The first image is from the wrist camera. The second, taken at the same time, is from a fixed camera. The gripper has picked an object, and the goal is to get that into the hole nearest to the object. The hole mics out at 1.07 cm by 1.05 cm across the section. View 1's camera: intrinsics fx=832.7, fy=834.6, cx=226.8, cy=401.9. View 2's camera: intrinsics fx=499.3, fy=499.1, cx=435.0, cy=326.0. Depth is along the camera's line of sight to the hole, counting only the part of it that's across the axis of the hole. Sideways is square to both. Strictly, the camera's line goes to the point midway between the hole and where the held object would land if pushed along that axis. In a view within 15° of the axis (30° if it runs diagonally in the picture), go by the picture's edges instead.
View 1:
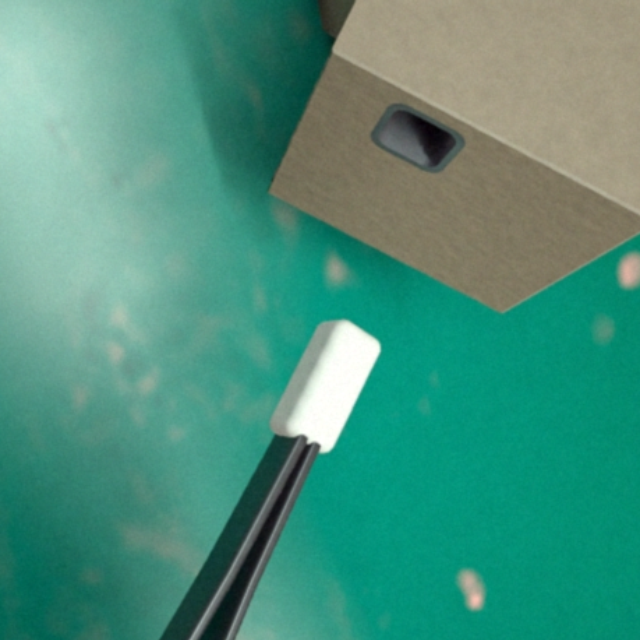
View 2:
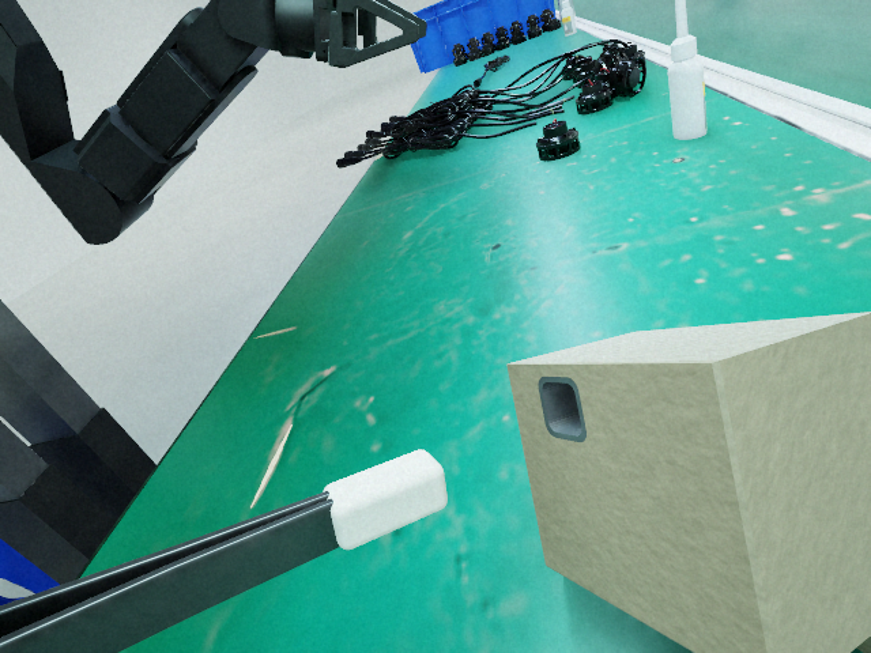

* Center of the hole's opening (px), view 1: (416, 139)
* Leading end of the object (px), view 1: (352, 330)
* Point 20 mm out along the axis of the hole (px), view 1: (365, 249)
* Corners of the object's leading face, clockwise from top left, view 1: (317, 317), (345, 314), (388, 343), (359, 345)
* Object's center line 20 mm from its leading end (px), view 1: (293, 448)
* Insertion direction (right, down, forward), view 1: [0.42, -0.88, 0.21]
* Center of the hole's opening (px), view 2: (561, 408)
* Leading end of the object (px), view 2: (438, 475)
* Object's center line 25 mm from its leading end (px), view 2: (291, 535)
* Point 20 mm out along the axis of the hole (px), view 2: (476, 434)
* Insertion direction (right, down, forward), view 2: [0.89, -0.18, 0.42]
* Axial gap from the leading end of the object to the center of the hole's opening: 30.7 mm
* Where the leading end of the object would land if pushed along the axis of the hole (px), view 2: (577, 428)
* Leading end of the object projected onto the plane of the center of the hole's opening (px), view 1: (428, 162)

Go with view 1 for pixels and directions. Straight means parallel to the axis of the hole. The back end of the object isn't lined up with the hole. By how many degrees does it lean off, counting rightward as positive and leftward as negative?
-2.1°

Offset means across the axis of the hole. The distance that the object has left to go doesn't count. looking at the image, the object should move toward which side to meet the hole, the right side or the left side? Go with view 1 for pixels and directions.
the left side

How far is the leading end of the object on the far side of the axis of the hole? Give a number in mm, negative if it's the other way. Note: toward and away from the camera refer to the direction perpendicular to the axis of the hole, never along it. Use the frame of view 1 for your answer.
4.2

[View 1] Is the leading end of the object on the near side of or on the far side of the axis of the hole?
Far side

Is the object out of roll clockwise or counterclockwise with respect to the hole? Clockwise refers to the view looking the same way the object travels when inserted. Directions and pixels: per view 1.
Clockwise

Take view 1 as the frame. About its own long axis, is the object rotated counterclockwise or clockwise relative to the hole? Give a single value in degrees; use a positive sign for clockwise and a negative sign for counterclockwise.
16.7

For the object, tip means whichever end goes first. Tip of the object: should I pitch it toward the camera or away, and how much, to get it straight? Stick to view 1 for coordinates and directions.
Away, 3.8°

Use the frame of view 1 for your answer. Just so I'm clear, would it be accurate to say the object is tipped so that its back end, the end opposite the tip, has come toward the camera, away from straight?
No

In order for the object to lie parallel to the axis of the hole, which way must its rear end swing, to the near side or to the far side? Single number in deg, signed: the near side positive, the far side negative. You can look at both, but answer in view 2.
2.6
